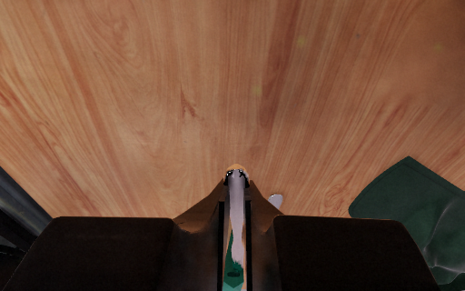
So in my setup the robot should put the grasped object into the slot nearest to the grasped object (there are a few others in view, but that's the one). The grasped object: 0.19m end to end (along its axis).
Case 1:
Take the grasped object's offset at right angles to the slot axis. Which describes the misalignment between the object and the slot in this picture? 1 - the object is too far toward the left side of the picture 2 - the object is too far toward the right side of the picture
2
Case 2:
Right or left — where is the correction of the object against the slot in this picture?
Left
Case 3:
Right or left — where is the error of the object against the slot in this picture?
Right
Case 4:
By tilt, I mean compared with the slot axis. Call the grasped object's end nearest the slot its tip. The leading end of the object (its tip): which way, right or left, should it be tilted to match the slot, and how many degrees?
Left, 5°
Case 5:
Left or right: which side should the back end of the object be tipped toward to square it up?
Right
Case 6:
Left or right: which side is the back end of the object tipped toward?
Left
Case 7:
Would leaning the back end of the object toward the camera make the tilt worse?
Yes
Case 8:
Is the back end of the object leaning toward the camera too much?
Yes
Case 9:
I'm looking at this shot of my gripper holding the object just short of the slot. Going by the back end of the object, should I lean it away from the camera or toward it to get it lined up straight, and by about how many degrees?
Away from the camera, 3°
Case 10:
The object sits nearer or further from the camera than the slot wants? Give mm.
Further, 3 mm.
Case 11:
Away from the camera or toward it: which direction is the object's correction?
Toward the camera.
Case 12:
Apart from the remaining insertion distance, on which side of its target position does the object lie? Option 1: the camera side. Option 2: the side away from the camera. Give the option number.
2
